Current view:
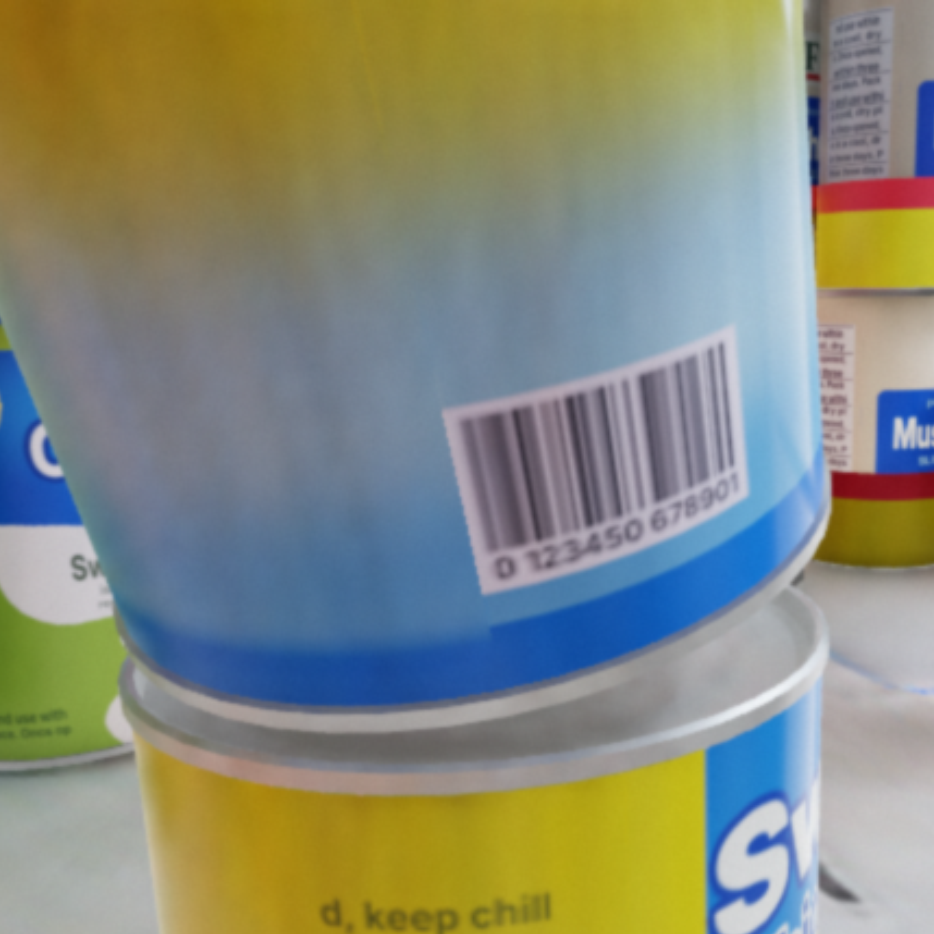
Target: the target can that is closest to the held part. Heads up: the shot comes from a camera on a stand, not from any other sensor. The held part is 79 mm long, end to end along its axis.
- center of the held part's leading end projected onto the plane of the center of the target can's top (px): [492, 619]
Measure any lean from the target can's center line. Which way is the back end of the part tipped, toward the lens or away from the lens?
Toward the lens
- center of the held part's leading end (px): [486, 516]
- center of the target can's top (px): [491, 619]
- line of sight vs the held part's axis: 64 degrees
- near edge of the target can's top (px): [499, 769]
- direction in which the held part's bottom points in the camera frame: [0.11, 0.88, 0.46]
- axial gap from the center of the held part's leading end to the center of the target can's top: 11.9 mm
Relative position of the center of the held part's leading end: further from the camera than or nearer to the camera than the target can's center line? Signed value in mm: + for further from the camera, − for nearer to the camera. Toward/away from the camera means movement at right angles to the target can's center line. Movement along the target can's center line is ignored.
0.0
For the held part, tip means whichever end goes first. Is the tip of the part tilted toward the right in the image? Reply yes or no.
yes
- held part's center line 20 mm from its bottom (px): [449, 341]
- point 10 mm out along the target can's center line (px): [486, 533]
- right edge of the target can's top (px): [815, 596]
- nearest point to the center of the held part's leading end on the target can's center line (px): [485, 516]
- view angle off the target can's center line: 72 degrees
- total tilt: 15 degrees
